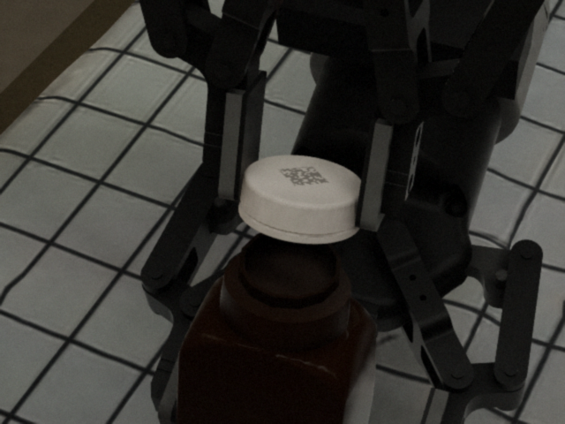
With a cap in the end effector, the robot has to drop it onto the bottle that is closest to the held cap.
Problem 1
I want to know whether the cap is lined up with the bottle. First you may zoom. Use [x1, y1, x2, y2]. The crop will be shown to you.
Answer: [180, 90, 400, 310]
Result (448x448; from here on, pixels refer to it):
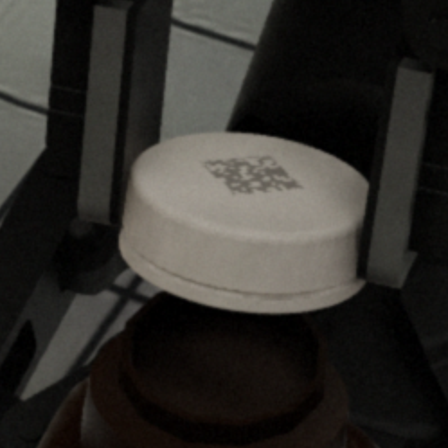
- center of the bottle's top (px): [224, 350]
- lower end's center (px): [243, 256]
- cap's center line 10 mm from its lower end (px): [251, 197]
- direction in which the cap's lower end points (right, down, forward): [-0.12, 0.90, 0.43]
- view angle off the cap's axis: 64.5°
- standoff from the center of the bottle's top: 18 mm
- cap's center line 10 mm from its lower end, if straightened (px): [247, 208]
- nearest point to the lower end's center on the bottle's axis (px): [230, 265]
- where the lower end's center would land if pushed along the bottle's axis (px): [237, 341]

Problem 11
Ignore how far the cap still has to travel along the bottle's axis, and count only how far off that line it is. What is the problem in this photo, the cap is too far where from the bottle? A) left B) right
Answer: B

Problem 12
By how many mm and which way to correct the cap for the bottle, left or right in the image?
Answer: 2 mm left

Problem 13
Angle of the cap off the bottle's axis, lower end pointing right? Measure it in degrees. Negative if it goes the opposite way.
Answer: -3.6

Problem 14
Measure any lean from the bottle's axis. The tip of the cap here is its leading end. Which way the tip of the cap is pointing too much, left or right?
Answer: It points too much to the left.

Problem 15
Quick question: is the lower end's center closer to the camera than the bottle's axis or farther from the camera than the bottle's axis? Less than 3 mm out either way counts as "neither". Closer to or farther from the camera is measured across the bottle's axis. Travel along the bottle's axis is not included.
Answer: neither

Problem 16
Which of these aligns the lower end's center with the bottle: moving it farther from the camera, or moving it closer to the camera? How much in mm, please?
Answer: 2 mm closer

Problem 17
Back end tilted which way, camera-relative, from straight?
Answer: Away from the camera.

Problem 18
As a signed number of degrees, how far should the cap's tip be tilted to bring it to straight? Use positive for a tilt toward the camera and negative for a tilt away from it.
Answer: -17.1°
